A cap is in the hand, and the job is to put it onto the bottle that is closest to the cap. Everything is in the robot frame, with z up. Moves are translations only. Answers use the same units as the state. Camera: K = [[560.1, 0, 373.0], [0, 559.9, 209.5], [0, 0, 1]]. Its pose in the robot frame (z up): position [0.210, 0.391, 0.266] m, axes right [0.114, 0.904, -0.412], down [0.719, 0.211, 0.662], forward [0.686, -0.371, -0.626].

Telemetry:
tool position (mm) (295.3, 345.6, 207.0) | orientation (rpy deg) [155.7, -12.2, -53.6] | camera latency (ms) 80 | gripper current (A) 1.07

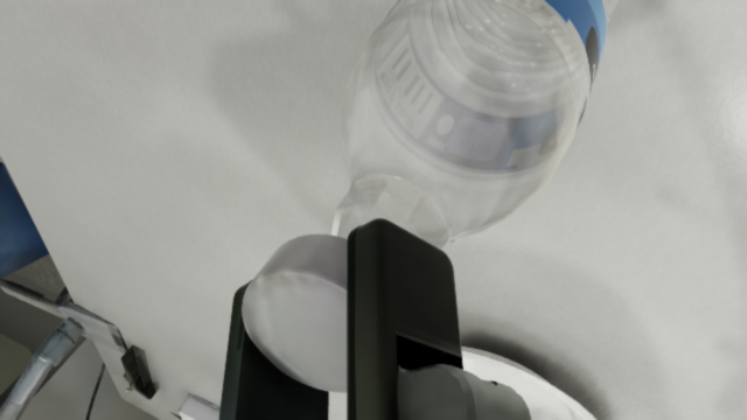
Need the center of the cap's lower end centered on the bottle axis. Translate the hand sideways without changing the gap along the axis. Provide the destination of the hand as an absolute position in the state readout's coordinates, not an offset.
(297.3, 347.2, 207.0)
